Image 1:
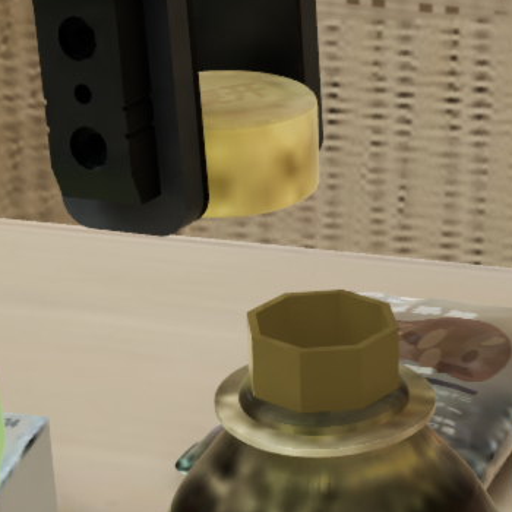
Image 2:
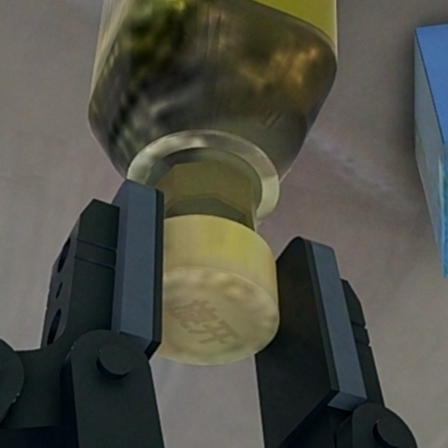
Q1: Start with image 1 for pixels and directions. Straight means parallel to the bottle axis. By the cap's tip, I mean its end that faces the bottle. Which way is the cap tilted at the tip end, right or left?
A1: Left
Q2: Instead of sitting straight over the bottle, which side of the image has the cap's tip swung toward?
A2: Left
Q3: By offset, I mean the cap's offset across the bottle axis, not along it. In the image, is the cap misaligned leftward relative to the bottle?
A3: Yes
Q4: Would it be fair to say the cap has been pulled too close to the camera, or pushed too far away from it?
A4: pushed
